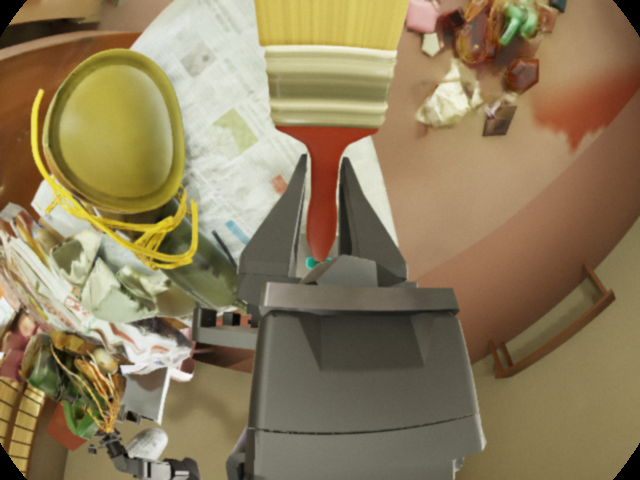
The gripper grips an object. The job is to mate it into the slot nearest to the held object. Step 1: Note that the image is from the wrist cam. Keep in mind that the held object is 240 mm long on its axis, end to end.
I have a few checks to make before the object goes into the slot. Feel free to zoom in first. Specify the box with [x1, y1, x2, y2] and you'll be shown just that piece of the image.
[270, 200, 370, 300]
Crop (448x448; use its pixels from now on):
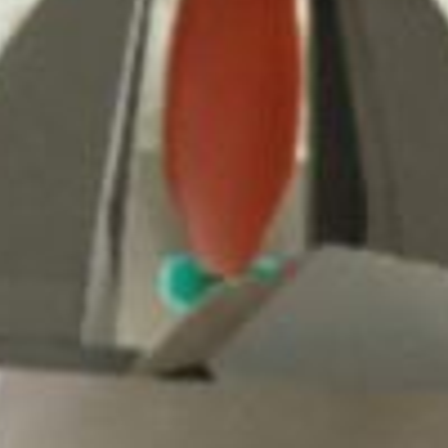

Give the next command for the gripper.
Swing the object's back end 5° right, pivoting on its leading end. Move the object 1 mm right and 2 mm farther from the camera. Then guide it straight in.
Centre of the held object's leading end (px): [222, 268]
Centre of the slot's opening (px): [223, 283]
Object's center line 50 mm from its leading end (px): [230, 123]
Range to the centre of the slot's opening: 24.7 cm
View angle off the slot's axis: 27°
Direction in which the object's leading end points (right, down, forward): [-0.03, 0.55, 0.84]
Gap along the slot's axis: 11 mm
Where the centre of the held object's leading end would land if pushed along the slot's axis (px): [216, 291]
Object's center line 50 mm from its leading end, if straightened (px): [256, 133]
